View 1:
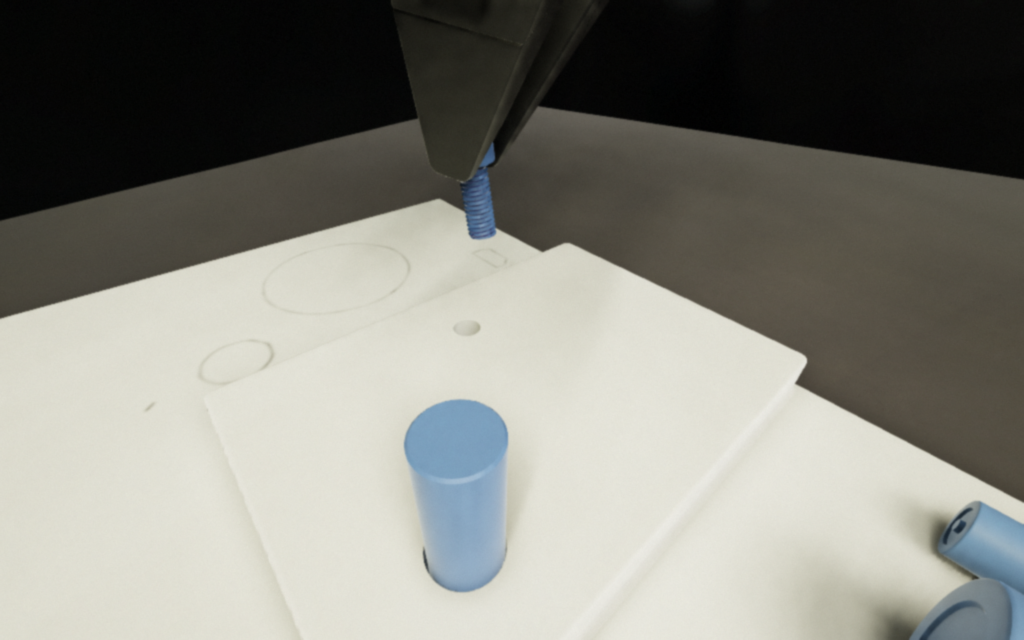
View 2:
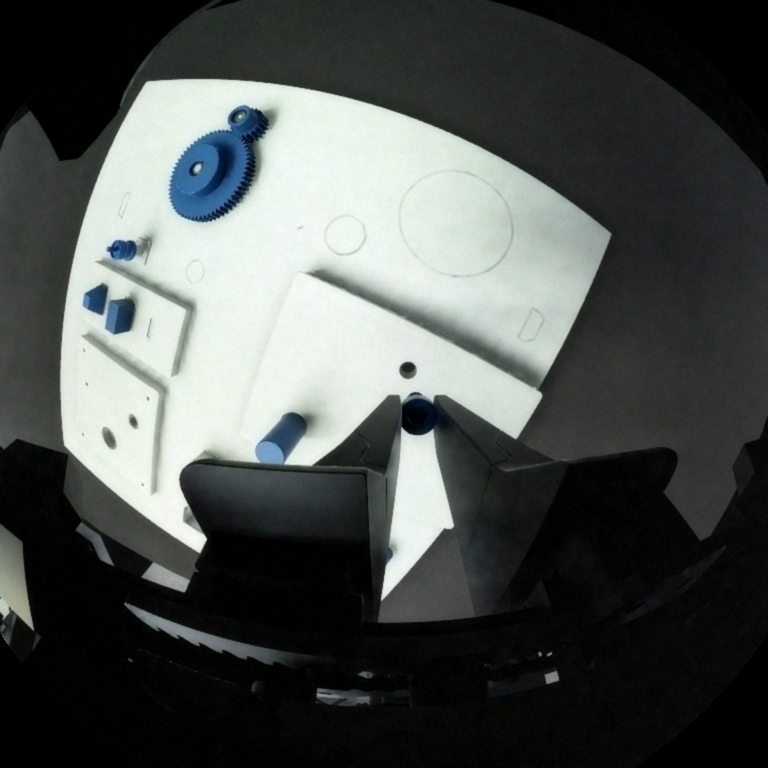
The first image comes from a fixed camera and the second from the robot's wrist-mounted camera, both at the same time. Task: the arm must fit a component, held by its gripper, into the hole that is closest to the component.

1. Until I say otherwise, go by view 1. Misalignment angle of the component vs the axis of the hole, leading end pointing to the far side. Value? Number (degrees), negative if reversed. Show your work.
If it were straight, the component would be seen about 65° from end-on
It's seen about 68° from end-on
Its back end leans 68 - 65 = 3° to the far side, so its leading end points to the near side
So: -3

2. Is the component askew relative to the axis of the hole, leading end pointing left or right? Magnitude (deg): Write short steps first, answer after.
Leading end at (482, 234)
10 mm back along its center line: (477, 200)
If it were straight, that would be at (481, 201)
The difference has a component of 4.4 px left
At about 3.57 px/mm, that's 4.4 / 3.57 = 1.2 mm
Its back end leans asin(1.2 / 10) = 7° that way, so its leading end points right
So: right, 7°
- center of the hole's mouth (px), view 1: (466, 327)
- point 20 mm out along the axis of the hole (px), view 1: (464, 276)
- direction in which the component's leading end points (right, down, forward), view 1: [0.11, 0.83, 0.55]
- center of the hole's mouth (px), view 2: (408, 370)
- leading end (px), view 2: (415, 401)
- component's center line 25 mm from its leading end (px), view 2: (417, 415)
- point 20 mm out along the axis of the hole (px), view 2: (408, 380)
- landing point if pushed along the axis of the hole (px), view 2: (413, 380)
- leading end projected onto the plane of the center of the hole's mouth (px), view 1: (484, 326)

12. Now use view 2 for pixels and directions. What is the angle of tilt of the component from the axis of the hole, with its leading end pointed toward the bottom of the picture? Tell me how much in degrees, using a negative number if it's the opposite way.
8

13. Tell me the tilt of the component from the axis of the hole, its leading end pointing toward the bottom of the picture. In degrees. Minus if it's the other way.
8
